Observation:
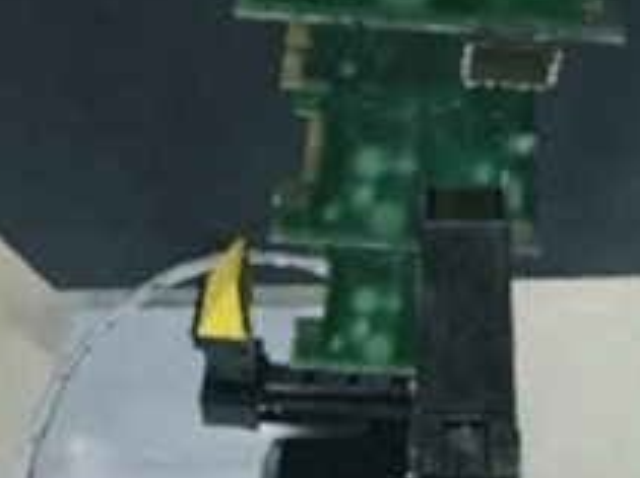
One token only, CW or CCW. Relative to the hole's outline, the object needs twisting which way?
CW
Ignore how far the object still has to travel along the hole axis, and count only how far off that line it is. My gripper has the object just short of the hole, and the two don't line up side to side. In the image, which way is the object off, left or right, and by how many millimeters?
Left, 7.5 mm
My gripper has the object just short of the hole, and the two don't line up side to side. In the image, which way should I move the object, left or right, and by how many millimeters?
Right, 7.5 mm
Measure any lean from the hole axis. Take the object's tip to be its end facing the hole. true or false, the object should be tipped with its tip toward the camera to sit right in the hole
true
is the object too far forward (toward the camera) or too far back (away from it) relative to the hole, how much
too far back, 5.2 mm
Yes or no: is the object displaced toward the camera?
No
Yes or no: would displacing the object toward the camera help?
Yes
